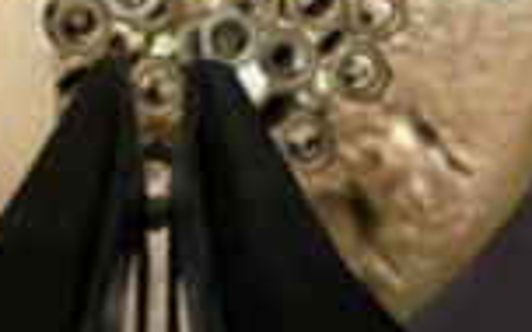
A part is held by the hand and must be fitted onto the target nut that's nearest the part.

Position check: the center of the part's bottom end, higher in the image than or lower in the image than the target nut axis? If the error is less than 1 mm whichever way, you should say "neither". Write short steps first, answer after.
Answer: Leading end at [154, 174], target nut at [157, 88]
Gap along the axis ≈ 34.7 mm
Pushed straight on, it lands at [156, 106]
Its miss has a component of 17.5 px down in the image
Scale that way ≈ 7.54 px/mm
Offset = 17.5 / 7.54 = 2.3 mm
Answer: Lower
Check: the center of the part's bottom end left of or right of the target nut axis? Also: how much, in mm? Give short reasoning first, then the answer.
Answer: Leading end at [154, 174], target nut at [157, 88]
Gap along the axis ≈ 34.7 mm
Pushed straight on, it lands at [156, 106]
Its miss has a component of 0.7 px left
Scale that way ≈ 7.33 px/mm
Offset = 0.7 / 7.33 = 0.1 mm
Answer: Left, 0.1 mm
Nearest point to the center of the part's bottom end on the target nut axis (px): [154, 150]
